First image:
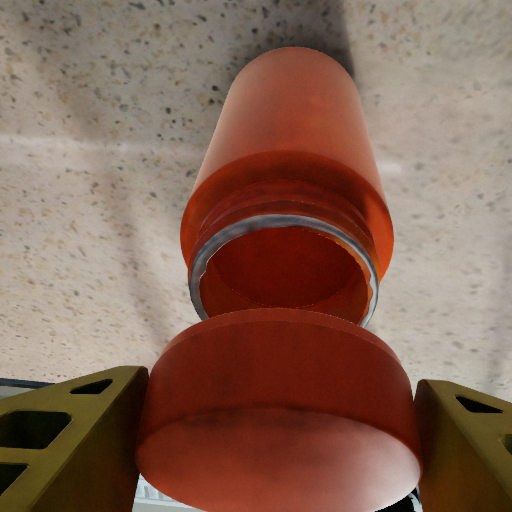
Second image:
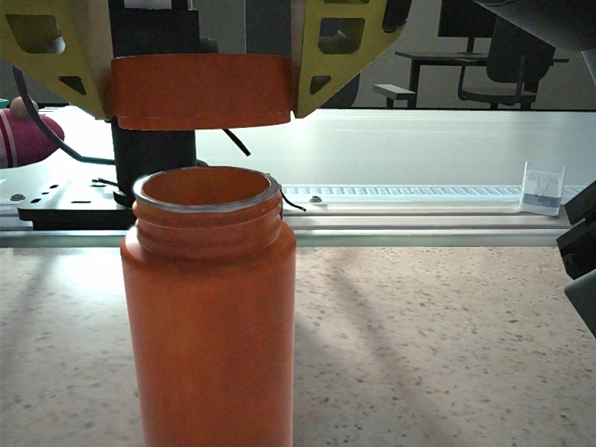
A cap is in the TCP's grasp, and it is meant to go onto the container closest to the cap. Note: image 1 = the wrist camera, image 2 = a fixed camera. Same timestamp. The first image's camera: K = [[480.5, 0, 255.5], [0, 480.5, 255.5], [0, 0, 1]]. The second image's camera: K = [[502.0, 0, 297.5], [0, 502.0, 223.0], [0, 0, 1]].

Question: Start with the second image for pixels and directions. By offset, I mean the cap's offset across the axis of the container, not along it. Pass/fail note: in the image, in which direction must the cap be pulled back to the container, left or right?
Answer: Left

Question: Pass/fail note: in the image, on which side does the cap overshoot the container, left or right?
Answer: Right

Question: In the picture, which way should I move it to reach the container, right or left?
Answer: left

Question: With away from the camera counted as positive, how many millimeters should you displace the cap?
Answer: -10.0 mm

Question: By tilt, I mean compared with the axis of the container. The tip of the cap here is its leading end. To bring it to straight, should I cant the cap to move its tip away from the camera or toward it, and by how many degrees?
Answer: Tip away from the camera, 6.9°

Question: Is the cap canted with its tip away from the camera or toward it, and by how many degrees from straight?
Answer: Tip toward the camera, 6.9°

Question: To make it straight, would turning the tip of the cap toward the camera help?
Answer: No
